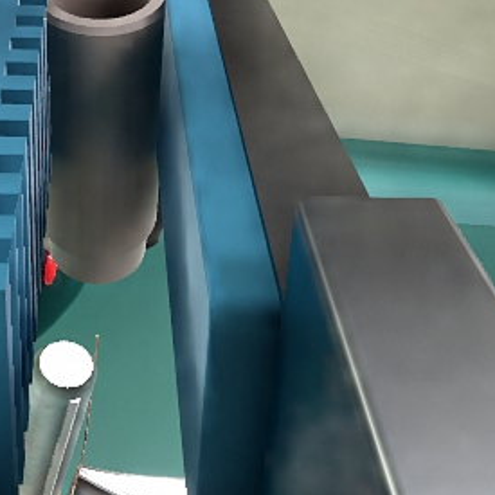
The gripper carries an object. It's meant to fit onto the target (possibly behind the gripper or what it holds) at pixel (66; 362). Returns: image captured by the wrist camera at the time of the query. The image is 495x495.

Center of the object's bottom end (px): (97, 246)
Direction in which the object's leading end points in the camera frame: [-0.01, 0.70, 0.71]
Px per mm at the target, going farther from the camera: 7.5
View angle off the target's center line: 34.6°
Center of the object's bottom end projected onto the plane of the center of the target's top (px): (65, 365)
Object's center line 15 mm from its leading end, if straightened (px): (127, 136)
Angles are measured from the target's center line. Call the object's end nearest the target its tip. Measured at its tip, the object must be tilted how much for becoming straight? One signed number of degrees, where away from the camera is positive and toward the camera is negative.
-1.9°
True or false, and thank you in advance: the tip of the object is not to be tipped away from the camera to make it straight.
True
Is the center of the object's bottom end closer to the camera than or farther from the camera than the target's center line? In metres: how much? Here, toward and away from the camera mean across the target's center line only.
0.0003 m closer
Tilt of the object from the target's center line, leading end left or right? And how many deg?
9.5° right
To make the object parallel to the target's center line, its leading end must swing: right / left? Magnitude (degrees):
9.5° left
